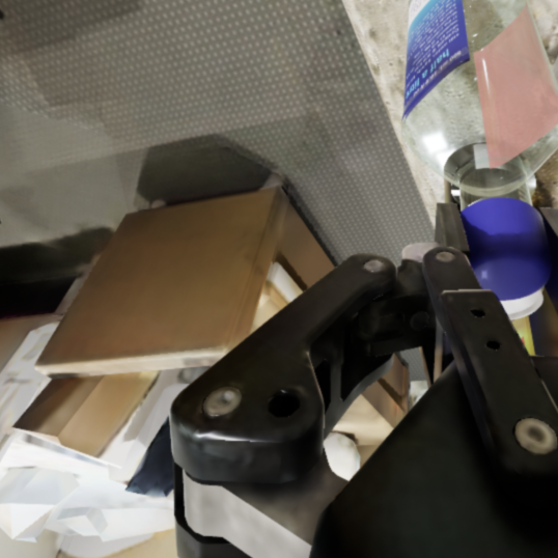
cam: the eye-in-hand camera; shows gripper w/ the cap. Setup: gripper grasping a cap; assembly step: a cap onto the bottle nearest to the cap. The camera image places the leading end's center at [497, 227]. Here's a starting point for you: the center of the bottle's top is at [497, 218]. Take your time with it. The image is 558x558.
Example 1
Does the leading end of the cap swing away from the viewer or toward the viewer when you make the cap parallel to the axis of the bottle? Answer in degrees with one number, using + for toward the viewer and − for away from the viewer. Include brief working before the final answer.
If it were straight, the cap would be seen about 55° from end-on
It's seen about 51° from end-on
Its rear end leans 55 - 51 = 4° toward the viewer, so its leading end points away from the viewer
So: +4
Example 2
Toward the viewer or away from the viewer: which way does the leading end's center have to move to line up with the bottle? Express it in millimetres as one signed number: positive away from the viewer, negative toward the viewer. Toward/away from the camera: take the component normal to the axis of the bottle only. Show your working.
Leading end at [497, 227], bottle at [497, 218]
Gap along the axis ≈ 3.7 mm
Pushed straight on, it lands at [496, 218]
Its miss has a component of 0.7 px away from the viewer
Scale that way ≈ 1.72 px/mm
Offset = 0.7 / 1.72 = 0.4 mm
So: -0.4
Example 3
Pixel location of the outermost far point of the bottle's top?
[500, 238]
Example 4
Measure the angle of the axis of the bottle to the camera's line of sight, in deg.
54
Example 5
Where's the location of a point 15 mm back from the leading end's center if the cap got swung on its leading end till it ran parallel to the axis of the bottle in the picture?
[503, 266]
